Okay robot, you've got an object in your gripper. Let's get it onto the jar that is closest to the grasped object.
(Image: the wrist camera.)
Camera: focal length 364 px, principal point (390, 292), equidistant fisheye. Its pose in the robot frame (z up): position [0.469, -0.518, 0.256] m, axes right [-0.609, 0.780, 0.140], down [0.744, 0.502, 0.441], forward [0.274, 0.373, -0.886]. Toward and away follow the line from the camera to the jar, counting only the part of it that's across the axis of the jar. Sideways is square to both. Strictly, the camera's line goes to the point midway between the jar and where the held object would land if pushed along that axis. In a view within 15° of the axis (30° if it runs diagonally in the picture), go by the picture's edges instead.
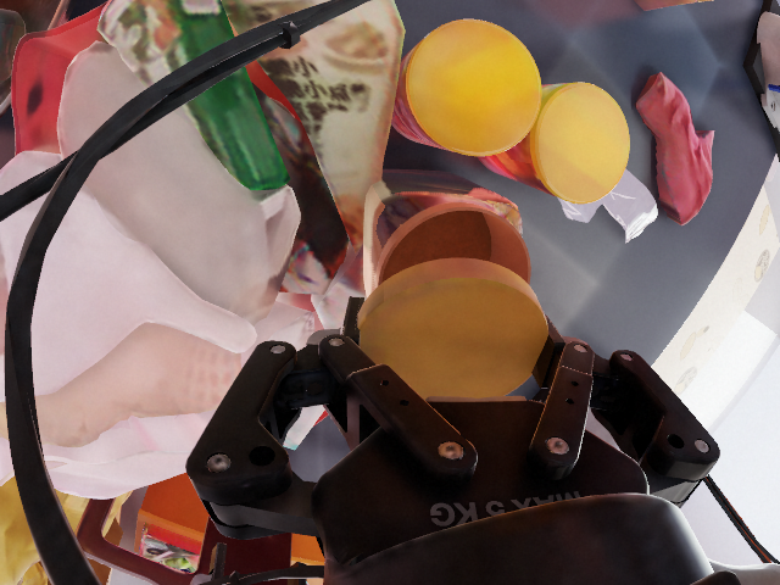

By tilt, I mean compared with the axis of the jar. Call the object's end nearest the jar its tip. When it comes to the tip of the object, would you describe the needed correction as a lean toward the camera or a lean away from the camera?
Away

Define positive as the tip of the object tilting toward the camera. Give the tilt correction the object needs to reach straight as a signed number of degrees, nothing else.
-6

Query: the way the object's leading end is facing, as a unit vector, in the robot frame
[-0.26, -0.01, -0.97]

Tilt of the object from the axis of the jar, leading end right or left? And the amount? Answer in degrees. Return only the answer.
Right, 14 degrees

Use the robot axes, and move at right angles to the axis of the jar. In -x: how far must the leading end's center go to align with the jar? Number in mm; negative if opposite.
16.0

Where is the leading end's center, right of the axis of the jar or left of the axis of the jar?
Left

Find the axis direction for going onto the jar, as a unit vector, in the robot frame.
[0.00, 0.00, -1.00]

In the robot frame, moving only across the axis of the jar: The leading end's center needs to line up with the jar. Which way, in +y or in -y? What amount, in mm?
-y, 0.4 mm

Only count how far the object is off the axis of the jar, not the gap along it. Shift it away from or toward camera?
Toward

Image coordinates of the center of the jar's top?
(458, 286)

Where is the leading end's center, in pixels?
(449, 338)

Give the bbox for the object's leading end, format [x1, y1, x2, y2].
[355, 257, 541, 393]

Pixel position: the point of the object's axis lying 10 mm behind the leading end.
(452, 356)

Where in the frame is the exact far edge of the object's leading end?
(483, 386)

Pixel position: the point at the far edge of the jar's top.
(489, 340)

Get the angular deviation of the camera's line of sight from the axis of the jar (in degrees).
32 degrees

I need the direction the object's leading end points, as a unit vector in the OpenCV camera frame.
[0.01, -0.62, 0.78]

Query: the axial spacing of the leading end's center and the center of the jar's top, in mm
21.3 mm

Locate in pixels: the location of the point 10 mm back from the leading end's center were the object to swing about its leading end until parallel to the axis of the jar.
(456, 352)

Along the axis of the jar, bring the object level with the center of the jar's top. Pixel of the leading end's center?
(437, 313)
